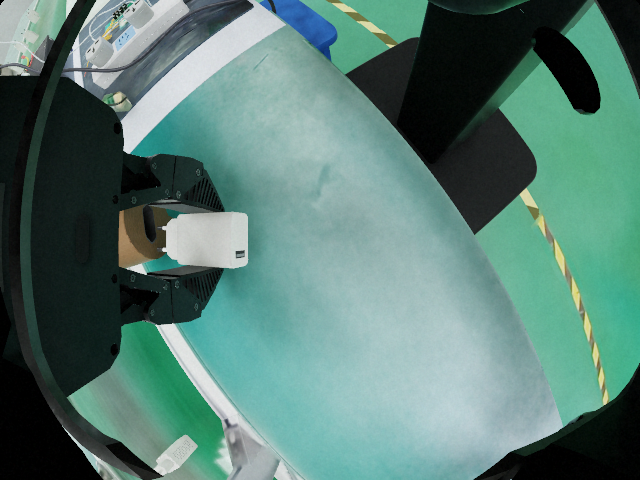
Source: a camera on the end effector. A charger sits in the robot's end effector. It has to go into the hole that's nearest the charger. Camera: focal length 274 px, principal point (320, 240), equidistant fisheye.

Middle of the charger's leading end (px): (157, 238)
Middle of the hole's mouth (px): (149, 223)
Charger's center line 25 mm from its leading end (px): (176, 239)
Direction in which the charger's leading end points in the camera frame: [-0.97, -0.01, 0.25]
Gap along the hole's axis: 5 mm
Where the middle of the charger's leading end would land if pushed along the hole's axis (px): (153, 240)
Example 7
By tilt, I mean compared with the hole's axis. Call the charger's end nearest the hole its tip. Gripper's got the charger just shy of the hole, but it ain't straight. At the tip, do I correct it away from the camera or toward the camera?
Toward
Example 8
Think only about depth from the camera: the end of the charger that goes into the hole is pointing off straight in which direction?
Away from the camera
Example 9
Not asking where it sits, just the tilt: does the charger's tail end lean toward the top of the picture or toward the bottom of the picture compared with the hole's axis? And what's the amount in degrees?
12.0 deg down
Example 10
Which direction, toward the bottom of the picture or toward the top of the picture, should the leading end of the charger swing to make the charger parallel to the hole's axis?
Down
